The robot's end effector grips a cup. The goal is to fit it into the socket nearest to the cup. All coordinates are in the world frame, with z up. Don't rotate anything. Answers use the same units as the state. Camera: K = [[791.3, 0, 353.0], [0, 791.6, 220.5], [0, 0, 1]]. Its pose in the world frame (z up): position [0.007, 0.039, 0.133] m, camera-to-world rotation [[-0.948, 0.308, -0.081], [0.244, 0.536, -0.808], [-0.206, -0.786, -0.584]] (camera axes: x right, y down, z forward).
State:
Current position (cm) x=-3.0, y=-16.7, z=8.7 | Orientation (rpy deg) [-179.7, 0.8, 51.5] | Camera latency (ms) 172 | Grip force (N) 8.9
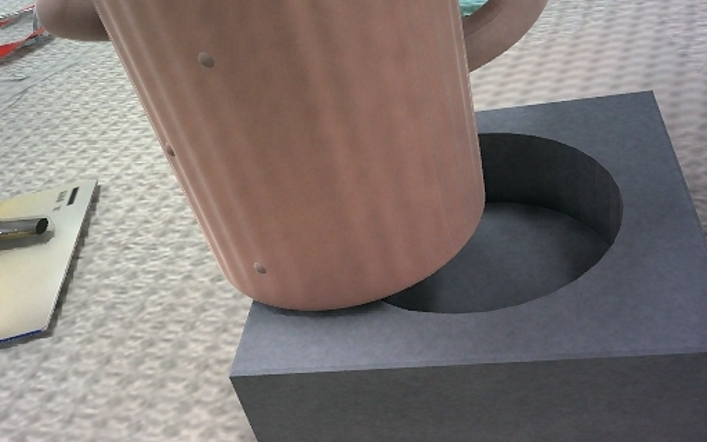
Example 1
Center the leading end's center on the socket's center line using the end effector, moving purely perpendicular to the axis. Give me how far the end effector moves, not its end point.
x=-3.0, y=1.2, z=0.0
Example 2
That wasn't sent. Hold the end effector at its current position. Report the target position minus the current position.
x=0.0, y=0.0, z=0.0
